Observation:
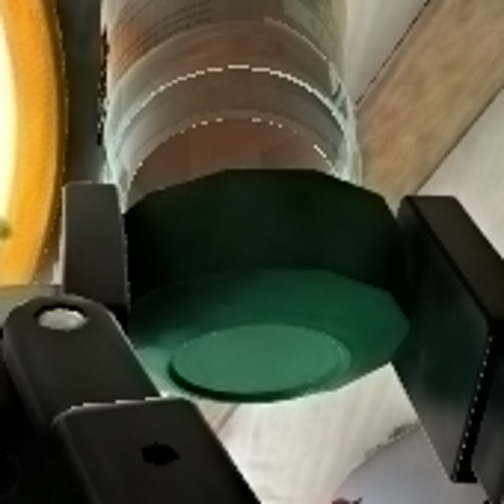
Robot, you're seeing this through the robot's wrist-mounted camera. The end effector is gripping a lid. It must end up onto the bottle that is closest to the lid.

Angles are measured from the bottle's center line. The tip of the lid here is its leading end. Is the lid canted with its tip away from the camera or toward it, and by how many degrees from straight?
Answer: Tip toward the camera, 24°
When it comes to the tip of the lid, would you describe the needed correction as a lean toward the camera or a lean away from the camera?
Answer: Away
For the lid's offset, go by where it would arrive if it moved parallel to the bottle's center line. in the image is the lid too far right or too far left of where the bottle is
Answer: too far right
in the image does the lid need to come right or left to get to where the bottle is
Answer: left
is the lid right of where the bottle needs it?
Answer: yes
